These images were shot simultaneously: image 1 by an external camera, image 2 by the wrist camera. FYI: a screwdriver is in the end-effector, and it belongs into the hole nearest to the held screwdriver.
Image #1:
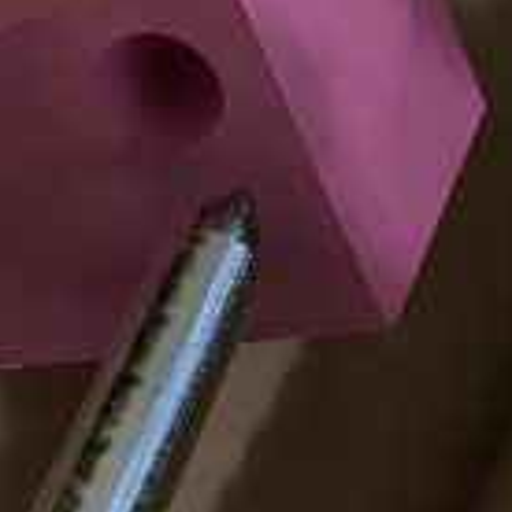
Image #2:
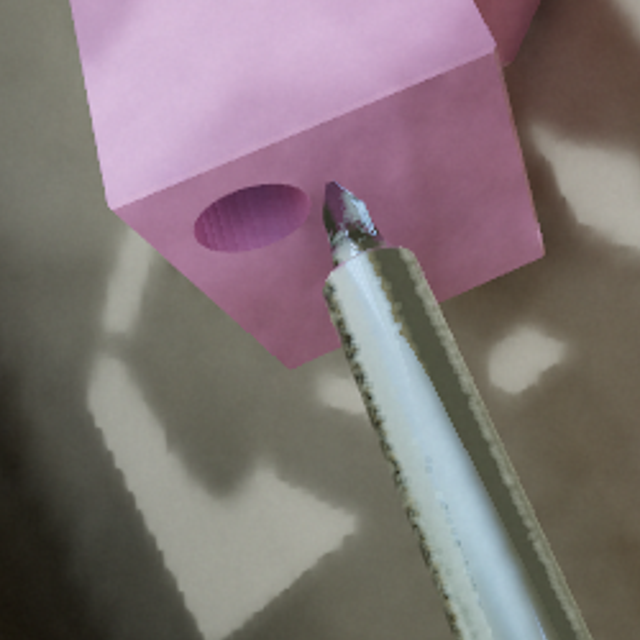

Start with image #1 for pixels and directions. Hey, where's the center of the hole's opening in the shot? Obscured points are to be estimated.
[157, 91]

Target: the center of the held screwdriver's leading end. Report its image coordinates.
[247, 188]

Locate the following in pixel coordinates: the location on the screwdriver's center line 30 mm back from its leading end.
[142, 418]

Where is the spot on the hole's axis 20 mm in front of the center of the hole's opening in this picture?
[76, 217]

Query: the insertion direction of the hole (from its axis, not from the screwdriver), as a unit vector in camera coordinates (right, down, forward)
[0.47, -0.63, 0.62]

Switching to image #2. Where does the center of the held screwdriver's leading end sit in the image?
[330, 184]

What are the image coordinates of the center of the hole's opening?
[253, 219]

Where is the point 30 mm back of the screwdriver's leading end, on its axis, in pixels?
[445, 455]

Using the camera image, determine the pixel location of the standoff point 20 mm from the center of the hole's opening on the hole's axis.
[301, 386]

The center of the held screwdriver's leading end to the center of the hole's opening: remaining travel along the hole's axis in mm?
3.9 mm

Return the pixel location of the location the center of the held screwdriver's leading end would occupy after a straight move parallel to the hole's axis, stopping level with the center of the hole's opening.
[320, 154]

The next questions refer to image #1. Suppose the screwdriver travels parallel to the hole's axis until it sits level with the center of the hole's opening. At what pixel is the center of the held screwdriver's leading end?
[260, 164]

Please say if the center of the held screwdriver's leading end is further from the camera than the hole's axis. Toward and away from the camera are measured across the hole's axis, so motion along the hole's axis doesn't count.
Yes

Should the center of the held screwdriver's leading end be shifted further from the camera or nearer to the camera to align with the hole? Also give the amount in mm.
Nearer, 1.8 mm

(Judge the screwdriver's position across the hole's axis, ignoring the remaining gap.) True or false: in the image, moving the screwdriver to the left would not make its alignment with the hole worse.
True

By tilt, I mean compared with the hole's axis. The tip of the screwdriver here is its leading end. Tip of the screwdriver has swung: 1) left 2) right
1

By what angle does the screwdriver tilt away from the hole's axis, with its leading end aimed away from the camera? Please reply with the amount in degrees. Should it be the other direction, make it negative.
-2

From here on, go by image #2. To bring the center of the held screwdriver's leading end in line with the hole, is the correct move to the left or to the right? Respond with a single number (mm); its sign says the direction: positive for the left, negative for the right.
8.5

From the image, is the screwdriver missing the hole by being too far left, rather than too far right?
No

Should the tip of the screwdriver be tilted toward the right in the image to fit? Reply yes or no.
yes
